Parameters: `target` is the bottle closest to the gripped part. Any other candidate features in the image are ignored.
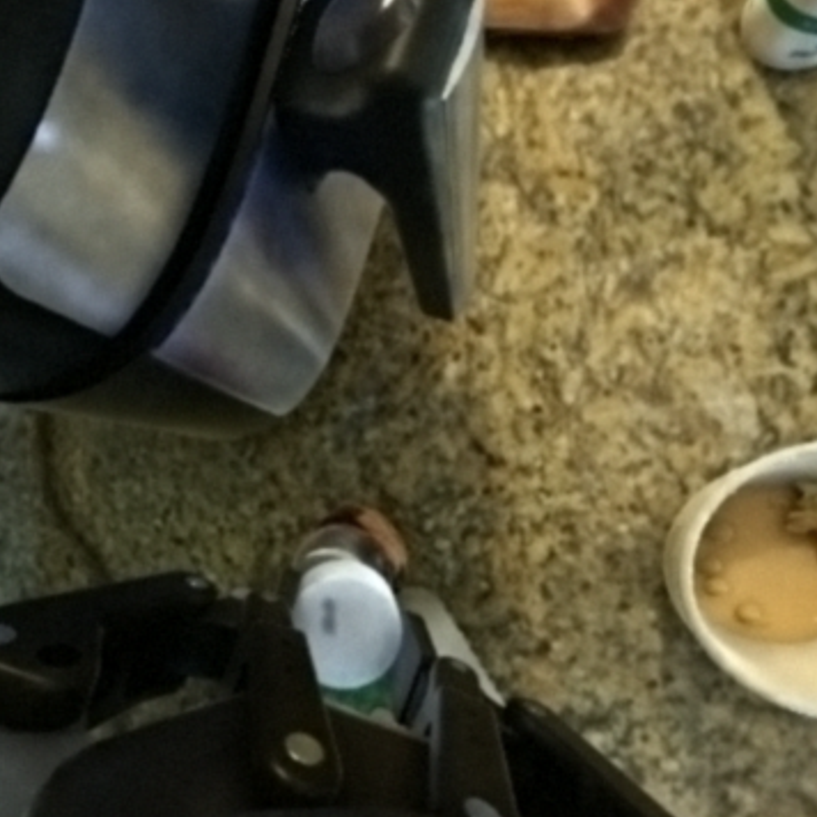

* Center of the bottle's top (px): (323, 597)
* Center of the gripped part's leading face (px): (341, 613)
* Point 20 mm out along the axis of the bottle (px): (310, 612)
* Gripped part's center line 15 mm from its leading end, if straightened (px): (333, 626)
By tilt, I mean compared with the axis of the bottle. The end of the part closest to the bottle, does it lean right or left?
It leans left.
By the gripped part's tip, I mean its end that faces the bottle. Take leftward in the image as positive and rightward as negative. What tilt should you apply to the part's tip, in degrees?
-13°
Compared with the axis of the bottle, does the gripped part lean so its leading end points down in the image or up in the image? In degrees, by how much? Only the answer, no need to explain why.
Up, 3 deg
